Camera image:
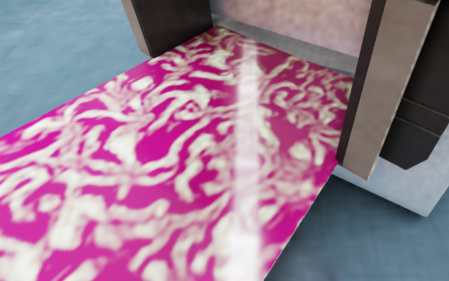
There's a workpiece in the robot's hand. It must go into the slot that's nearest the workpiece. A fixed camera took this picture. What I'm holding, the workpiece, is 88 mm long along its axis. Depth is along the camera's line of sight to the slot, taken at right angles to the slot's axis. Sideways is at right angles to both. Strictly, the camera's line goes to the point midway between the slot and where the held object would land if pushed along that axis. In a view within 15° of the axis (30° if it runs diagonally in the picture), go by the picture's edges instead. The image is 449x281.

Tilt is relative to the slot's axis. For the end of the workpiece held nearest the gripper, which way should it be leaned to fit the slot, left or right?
right
